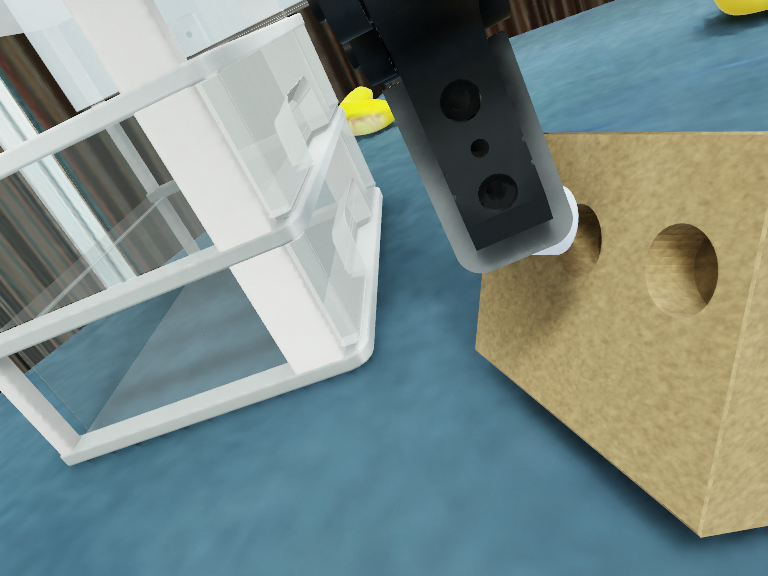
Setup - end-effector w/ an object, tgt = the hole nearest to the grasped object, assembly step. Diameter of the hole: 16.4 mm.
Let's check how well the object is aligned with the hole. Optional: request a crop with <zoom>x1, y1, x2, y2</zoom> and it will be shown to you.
<zoom>500, 70, 700, 270</zoom>
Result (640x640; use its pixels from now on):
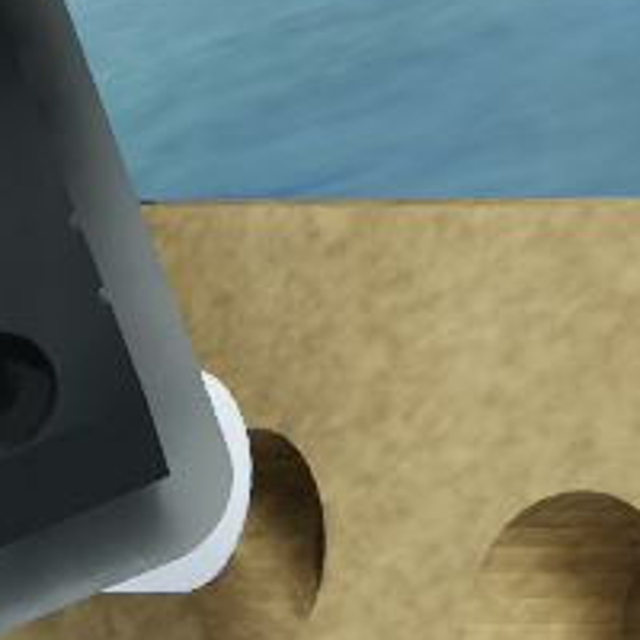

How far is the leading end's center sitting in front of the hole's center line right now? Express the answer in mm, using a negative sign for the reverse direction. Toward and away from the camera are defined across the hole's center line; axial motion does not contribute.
3.1

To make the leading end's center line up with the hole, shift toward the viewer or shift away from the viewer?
Away

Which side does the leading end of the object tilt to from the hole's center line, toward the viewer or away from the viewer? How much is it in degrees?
Toward, 0.6°

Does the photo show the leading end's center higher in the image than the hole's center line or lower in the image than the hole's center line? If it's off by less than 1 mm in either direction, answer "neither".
Higher

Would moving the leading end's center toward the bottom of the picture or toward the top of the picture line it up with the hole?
Down

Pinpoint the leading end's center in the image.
(189, 480)

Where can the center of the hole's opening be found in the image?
(249, 547)

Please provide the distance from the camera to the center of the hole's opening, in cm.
13.5 cm

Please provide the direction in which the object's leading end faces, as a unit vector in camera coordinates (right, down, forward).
[0.96, -0.03, 0.27]

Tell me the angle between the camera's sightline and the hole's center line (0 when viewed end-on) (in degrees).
55.2°

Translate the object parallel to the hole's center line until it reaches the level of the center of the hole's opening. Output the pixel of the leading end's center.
(279, 481)

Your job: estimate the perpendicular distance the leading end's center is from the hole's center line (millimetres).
5.4 mm
